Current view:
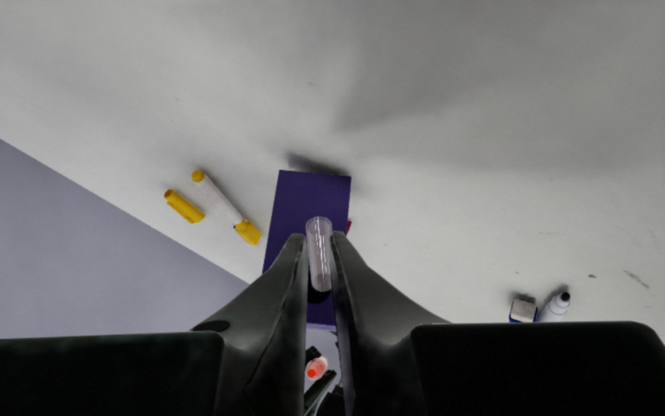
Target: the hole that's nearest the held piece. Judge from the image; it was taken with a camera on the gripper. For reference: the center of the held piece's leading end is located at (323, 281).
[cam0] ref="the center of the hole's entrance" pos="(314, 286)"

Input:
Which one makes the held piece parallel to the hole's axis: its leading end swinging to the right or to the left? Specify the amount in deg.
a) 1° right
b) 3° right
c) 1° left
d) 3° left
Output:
d
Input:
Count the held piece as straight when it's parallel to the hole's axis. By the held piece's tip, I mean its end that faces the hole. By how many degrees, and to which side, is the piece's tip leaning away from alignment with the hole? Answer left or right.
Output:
3 degrees, right
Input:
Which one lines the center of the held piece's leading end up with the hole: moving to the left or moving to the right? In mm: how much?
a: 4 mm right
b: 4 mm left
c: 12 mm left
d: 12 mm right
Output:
b
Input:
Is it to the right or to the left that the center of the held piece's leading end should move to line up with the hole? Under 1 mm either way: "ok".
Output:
left
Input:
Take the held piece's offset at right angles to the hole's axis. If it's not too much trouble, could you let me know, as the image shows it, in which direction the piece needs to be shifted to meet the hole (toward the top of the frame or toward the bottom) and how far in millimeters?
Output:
Toward the bottom of the frame, 1 mm
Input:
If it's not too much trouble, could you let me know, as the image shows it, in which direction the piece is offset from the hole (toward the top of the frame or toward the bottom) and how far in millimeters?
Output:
Toward the top of the frame, 1 mm
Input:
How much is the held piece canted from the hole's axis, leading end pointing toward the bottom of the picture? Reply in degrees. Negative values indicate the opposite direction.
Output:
21
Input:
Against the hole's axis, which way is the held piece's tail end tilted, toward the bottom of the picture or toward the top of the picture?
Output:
up
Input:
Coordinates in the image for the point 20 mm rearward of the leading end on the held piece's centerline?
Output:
(320, 251)
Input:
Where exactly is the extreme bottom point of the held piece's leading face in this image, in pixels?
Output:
(323, 291)
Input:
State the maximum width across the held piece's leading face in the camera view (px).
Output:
24 px
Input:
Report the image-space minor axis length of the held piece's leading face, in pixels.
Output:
20 px
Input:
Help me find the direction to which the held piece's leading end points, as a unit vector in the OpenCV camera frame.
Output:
[0.03, 0.70, 0.71]
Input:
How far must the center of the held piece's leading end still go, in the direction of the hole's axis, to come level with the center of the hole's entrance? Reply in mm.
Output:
Hard to tell when looking along the axis: probably 0 to 14 mm. A side view would settle it.
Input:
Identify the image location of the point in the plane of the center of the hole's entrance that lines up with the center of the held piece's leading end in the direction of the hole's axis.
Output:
(323, 284)
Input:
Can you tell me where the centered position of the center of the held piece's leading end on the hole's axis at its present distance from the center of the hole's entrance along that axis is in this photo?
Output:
(314, 283)
